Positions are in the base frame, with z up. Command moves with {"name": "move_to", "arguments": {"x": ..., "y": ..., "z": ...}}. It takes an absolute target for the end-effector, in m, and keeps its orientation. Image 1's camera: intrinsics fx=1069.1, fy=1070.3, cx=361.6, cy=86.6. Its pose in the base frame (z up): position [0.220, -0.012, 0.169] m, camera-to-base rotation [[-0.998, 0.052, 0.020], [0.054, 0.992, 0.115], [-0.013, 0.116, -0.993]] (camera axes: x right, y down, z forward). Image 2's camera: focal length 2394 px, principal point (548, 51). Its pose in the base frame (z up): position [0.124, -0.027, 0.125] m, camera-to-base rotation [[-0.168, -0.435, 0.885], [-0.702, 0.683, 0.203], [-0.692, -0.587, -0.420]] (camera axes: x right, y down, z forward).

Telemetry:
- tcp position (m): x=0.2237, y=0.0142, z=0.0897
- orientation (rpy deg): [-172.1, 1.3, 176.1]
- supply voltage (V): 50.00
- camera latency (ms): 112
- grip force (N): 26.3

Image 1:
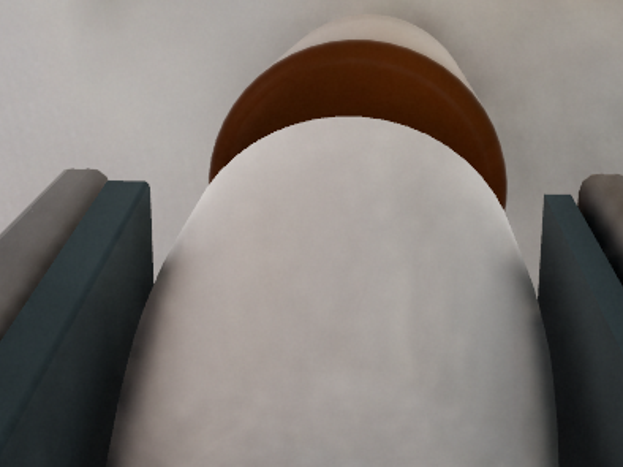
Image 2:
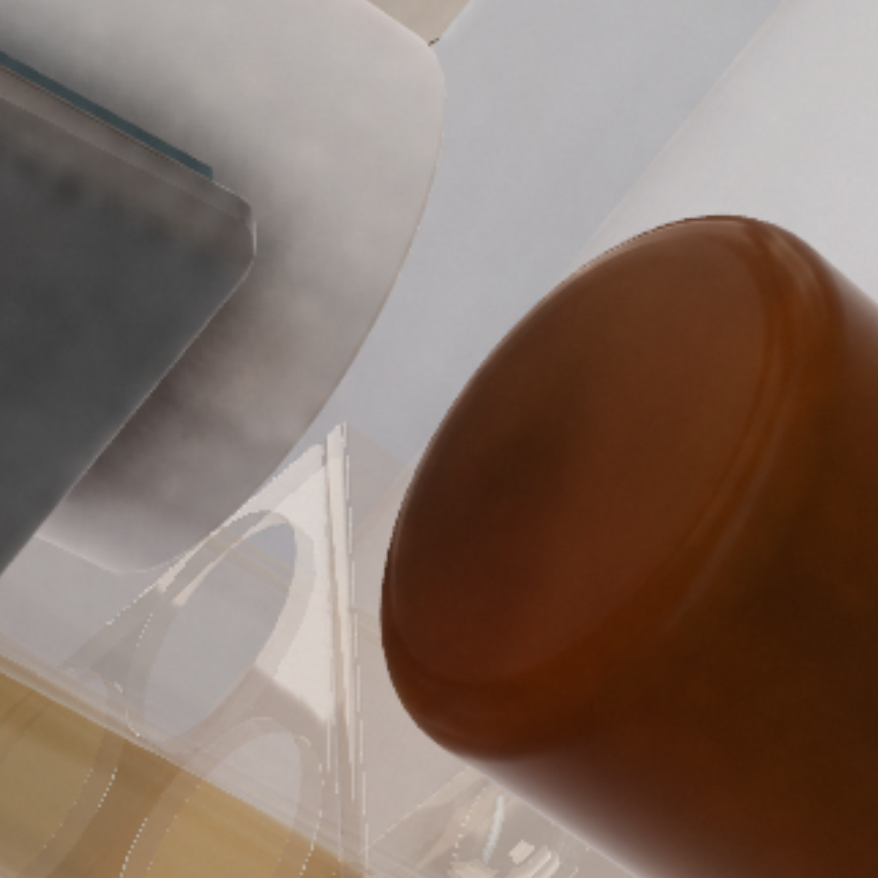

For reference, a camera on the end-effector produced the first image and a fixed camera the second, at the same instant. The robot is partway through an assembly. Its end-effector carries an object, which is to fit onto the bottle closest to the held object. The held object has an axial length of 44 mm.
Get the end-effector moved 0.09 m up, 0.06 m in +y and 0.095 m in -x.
{"name": "move_to", "arguments": {"x": 0.1287, "y": 0.0742, "z": 0.1797}}
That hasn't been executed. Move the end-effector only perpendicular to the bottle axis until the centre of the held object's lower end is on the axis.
{"name": "move_to", "arguments": {"x": 0.2229, "y": 0.0107, "z": 0.0897}}
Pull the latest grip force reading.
26.3 N
